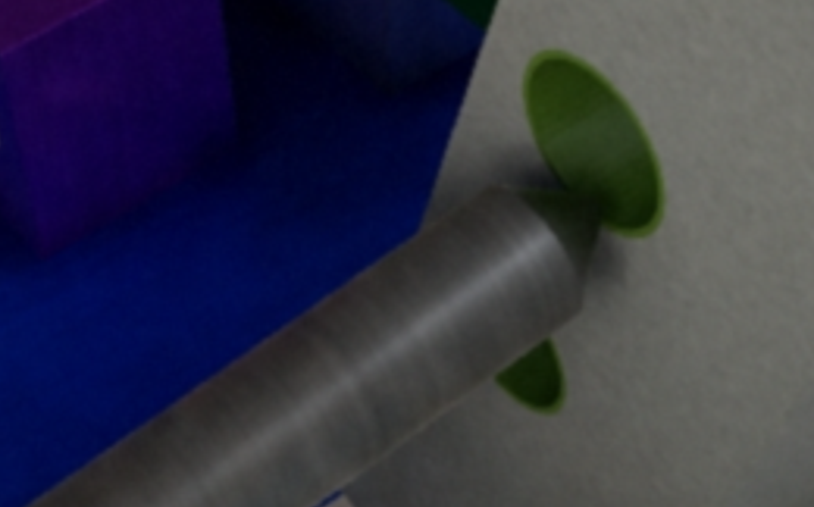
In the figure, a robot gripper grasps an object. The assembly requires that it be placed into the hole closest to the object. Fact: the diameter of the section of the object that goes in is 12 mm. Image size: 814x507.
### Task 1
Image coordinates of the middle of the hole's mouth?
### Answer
(592, 144)
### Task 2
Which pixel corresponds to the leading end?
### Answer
(594, 205)
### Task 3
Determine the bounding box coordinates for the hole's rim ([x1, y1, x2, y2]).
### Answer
[528, 58, 658, 229]
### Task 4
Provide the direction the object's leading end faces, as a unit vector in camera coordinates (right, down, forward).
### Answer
[0.80, -0.54, 0.26]
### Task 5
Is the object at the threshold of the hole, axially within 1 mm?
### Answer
yes
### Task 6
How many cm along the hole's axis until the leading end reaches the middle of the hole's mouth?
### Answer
0.0 cm
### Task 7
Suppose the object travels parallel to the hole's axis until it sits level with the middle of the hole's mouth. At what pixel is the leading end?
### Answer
(598, 203)
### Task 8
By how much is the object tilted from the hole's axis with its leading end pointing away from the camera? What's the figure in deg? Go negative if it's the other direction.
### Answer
-5
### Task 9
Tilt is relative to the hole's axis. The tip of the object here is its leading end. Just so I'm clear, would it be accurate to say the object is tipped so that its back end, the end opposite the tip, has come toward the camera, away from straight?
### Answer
No
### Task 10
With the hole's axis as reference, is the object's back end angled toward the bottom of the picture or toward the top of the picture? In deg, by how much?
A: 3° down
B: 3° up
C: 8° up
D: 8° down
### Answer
A
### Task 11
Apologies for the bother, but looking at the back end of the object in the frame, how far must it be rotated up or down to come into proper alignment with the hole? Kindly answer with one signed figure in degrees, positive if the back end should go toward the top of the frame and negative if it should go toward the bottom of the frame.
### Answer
+3°
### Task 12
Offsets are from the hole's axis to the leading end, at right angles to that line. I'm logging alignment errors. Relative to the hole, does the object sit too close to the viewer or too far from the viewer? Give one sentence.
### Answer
It sits too far from the viewer.
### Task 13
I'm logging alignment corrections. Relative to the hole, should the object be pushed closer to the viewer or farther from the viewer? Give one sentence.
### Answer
It should be pushed closer to the viewer.
